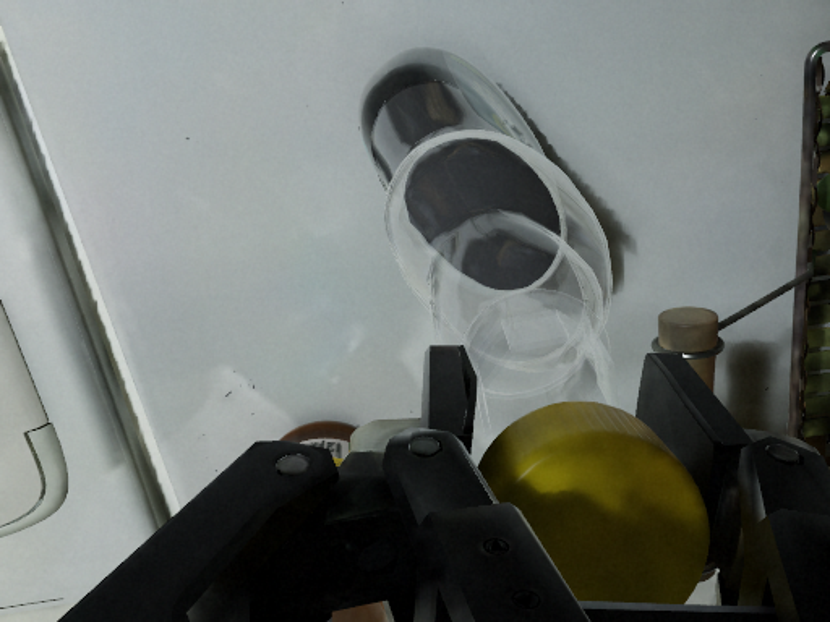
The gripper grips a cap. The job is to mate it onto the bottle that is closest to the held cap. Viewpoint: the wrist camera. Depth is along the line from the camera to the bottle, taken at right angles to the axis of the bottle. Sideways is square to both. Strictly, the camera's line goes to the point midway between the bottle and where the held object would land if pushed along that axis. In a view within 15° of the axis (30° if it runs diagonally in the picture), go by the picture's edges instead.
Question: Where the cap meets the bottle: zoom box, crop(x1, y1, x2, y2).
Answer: crop(310, 172, 760, 622)
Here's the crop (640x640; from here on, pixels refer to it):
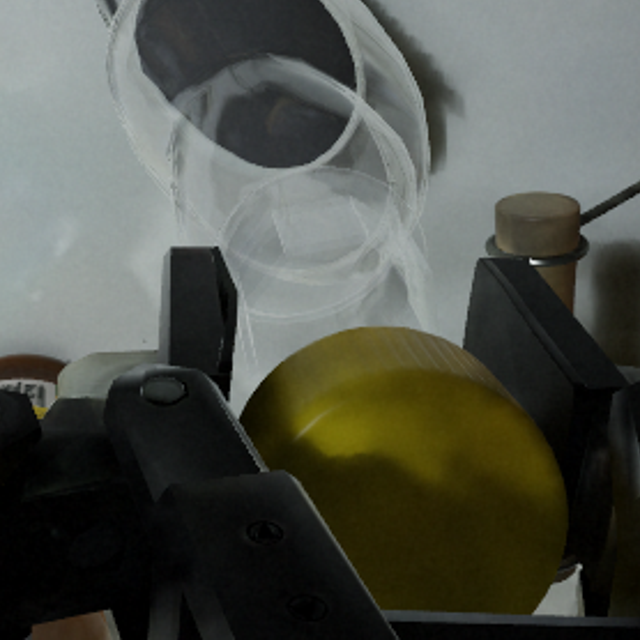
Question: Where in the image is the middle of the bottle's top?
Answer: (339, 328)
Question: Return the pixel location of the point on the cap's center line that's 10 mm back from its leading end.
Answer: (395, 505)
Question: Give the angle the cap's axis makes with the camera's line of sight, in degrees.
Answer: 25.4
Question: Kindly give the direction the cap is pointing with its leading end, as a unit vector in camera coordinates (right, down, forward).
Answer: [-0.03, -0.18, 0.98]
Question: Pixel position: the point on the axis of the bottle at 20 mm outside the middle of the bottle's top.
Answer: (369, 407)
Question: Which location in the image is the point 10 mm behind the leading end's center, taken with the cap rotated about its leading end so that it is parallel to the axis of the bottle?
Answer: (394, 524)
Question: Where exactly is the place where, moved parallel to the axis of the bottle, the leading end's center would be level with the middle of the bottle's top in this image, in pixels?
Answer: (329, 336)
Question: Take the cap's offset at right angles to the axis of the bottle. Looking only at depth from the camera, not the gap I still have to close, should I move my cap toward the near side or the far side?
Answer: Toward the near side.
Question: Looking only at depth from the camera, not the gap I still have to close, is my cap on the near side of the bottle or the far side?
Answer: It's on the far side.
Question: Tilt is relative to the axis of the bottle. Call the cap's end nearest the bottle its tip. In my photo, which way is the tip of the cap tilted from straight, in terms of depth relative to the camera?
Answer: Away from the camera
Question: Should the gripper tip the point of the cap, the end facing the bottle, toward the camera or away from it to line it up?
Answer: Toward the camera
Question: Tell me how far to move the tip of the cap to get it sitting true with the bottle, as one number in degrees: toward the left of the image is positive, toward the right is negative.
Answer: -4.2°
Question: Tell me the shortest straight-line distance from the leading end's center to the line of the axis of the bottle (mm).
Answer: 1.9
